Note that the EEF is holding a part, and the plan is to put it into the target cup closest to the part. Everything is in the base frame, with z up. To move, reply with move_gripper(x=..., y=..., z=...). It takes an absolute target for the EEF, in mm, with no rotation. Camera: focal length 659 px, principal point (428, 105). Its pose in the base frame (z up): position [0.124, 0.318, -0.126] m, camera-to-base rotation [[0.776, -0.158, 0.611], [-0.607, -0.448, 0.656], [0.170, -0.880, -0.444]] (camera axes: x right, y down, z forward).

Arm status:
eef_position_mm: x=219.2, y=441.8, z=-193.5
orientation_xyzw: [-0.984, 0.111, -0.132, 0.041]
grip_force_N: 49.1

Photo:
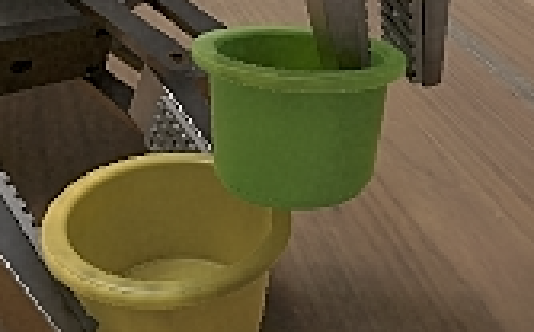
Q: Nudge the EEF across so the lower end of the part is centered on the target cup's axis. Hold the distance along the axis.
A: move_gripper(x=190.1, y=446.0, z=-193.5)
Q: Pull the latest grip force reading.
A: 49.1 N
